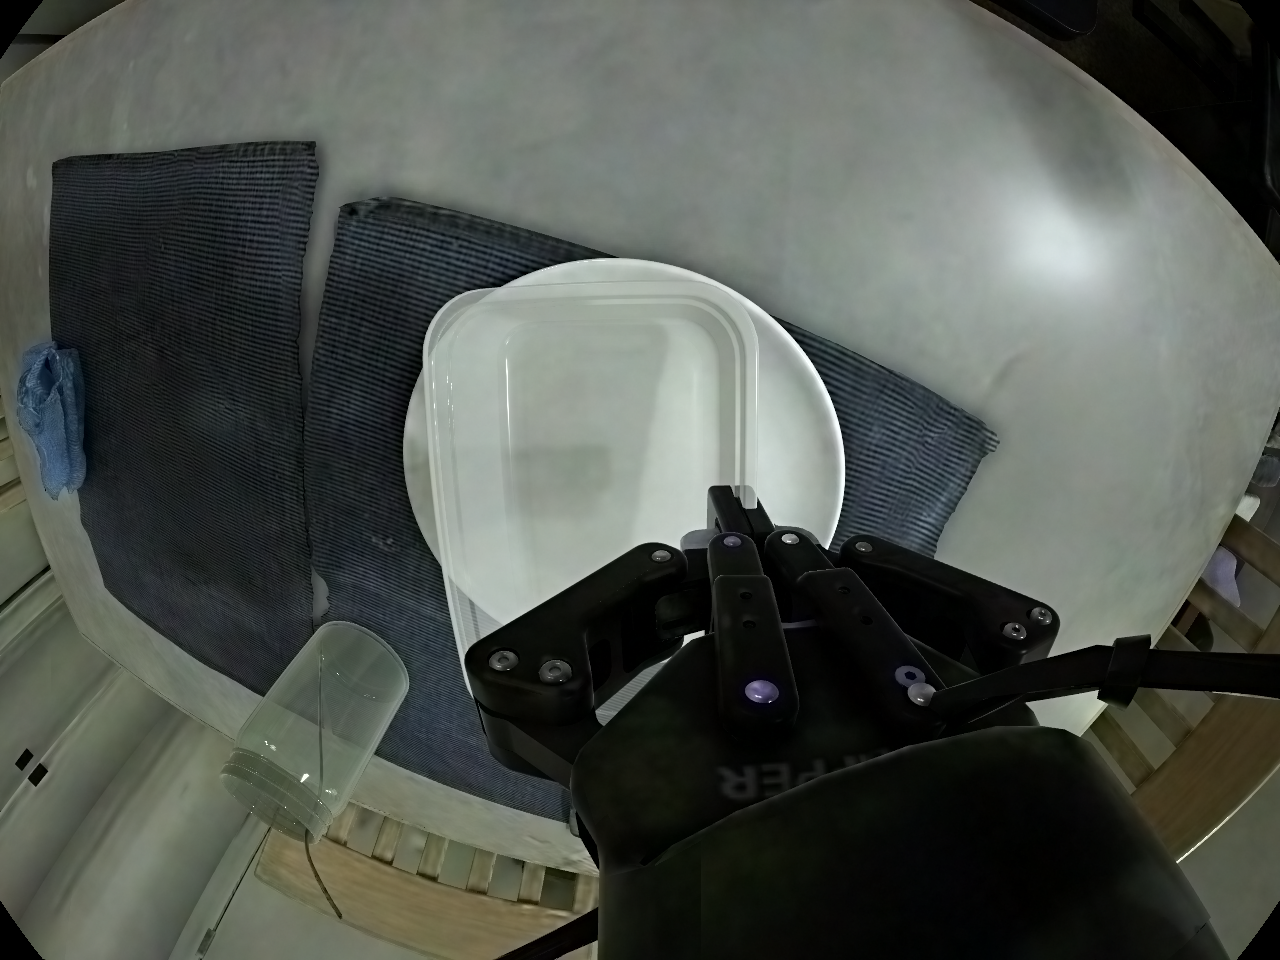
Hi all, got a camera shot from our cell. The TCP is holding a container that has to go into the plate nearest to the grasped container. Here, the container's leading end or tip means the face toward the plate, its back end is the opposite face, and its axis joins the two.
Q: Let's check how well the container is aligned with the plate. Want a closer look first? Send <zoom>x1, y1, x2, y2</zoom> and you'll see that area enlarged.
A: <zoom>120, 0, 910, 790</zoom>
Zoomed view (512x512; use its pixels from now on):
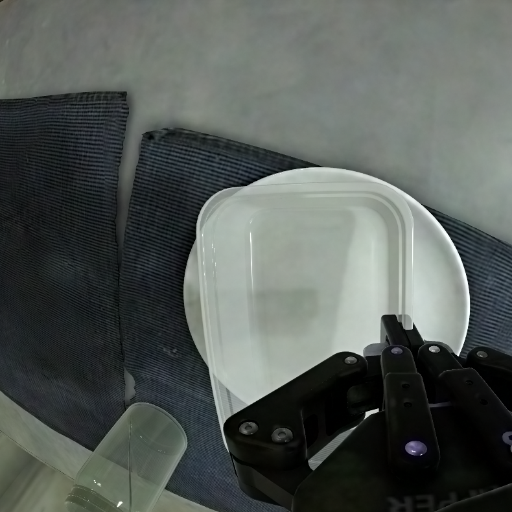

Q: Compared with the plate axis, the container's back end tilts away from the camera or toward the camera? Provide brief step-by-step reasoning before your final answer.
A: Leading end at (319, 324)
50 mm back along its center line: (305, 353)
If it were straight, that would be at (304, 372)
The difference has a component of 16.8 px toward the camera
At about 1.71 px/mm, that's 16.8 / 1.71 = 9.8 mm
Its back end leans asin(9.8 / 50) = 11° that way, so its leading end points away from the camera
=> toward

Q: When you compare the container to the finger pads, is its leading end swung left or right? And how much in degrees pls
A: 6 degrees right

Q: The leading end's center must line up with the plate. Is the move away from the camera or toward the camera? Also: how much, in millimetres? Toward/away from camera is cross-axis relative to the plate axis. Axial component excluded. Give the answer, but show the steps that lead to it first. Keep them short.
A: Leading end at (319, 324), plate at (320, 324)
Gap along the axis ≈ 14.7 mm
Pushed straight in, it lands at (322, 313)
Its miss has a component of 11.2 px toward the camera
Scale that way ≈ 1.36 px/mm
Offset = 11.2 / 1.36 = 8.2 mm
=> 8.2 mm away

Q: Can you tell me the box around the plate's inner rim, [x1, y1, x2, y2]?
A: [190, 177, 463, 426]

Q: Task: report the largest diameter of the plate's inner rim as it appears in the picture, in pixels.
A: 275

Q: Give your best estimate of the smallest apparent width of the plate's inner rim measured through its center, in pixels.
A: 246

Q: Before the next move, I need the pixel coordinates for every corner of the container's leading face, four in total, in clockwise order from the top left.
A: (250, 214), (386, 210), (382, 420), (265, 416)

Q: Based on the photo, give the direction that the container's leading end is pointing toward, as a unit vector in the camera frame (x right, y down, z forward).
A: [0.08, -0.24, 0.97]

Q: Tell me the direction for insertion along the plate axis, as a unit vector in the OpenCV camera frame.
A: [0.09, -0.43, 0.90]
